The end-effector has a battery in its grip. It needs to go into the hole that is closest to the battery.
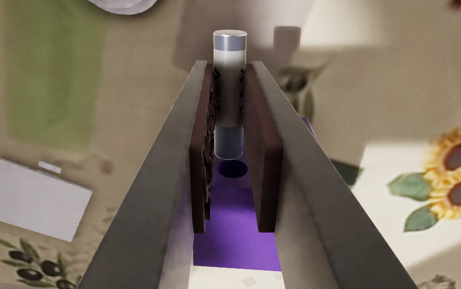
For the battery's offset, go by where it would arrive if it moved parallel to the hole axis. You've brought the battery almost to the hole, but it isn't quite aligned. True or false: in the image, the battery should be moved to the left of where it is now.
False
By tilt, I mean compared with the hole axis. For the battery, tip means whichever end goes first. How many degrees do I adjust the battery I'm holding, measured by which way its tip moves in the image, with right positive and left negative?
-2°
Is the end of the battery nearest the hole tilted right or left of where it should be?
right
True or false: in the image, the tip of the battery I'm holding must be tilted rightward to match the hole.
False
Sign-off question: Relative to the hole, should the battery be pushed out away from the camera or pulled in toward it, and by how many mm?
In toward the camera, 4.3 mm
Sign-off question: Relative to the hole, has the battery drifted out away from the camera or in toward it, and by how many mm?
Out away from the camera, 4.3 mm
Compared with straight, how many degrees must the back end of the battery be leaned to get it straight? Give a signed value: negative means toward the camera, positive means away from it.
-2°
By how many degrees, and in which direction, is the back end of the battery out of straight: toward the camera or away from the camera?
2°, away from the camera
